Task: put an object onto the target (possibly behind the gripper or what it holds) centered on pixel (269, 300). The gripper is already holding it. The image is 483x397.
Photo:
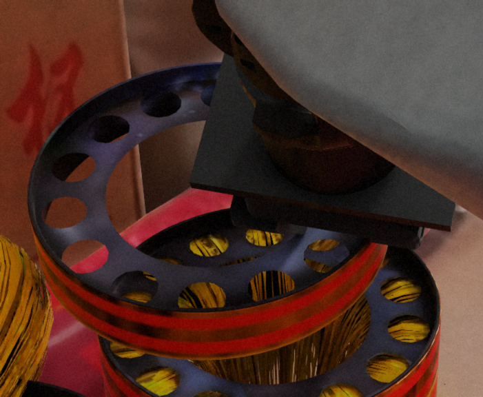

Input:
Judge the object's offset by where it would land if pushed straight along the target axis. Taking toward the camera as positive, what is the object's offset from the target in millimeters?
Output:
-15.3 mm
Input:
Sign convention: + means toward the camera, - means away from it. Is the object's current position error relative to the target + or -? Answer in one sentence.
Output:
The error is -.
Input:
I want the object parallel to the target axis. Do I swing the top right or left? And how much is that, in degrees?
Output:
1° right
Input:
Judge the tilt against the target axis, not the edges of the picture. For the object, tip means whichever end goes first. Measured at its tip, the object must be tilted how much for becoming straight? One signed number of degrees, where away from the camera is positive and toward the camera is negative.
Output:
-10°
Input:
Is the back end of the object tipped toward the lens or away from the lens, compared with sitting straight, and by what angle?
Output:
Toward the lens, 10°
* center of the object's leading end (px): (215, 223)
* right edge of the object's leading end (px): (388, 212)
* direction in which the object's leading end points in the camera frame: [-0.01, 0.72, 0.70]
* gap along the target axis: 36.5 mm
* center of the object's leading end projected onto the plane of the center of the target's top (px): (219, 283)
